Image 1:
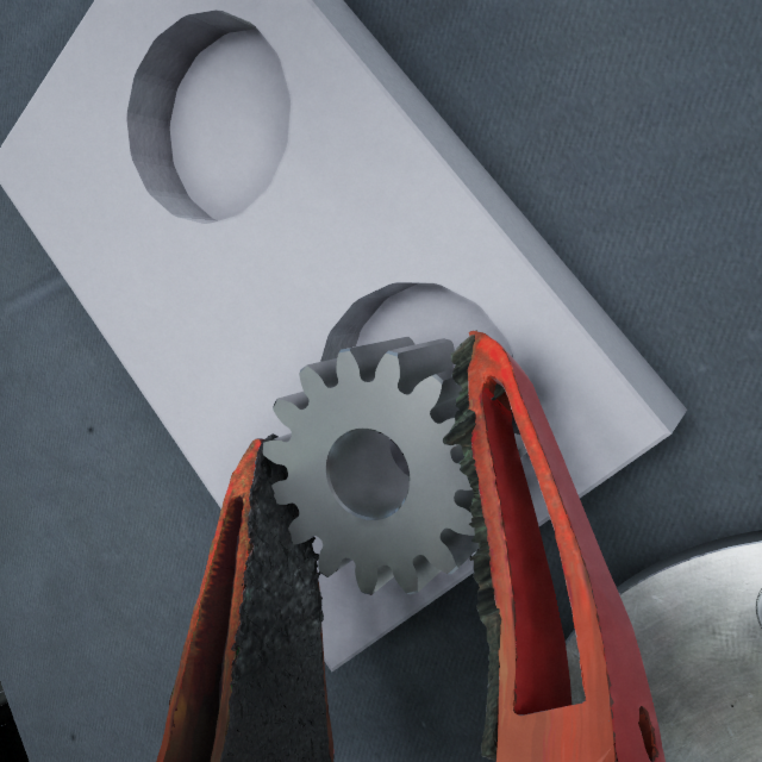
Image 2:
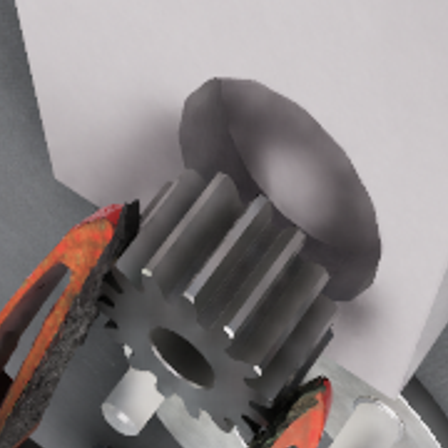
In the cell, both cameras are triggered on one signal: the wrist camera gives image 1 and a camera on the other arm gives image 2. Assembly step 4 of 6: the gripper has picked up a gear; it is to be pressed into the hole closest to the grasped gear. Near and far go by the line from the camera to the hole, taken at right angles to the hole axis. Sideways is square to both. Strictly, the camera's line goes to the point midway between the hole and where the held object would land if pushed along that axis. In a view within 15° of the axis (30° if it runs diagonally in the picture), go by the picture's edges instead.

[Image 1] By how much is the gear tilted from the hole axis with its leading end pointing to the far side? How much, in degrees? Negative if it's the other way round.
0

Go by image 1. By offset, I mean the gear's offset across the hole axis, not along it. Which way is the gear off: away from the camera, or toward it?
toward

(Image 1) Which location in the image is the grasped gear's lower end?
(425, 444)

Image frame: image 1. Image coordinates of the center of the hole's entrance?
(413, 393)

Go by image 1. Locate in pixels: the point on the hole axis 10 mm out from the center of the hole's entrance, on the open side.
(392, 400)

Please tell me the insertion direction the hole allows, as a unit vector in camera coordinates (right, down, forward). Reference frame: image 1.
[0.45, -0.12, 0.89]

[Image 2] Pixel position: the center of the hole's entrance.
(279, 202)

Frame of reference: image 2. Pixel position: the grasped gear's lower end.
(250, 267)

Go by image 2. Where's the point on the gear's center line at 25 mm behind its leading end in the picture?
(182, 358)

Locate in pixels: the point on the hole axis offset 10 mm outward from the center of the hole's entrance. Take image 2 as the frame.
(251, 238)

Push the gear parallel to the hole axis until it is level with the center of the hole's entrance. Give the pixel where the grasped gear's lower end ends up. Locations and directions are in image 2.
(271, 238)

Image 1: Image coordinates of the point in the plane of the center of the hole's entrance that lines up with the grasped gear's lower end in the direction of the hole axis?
(440, 436)
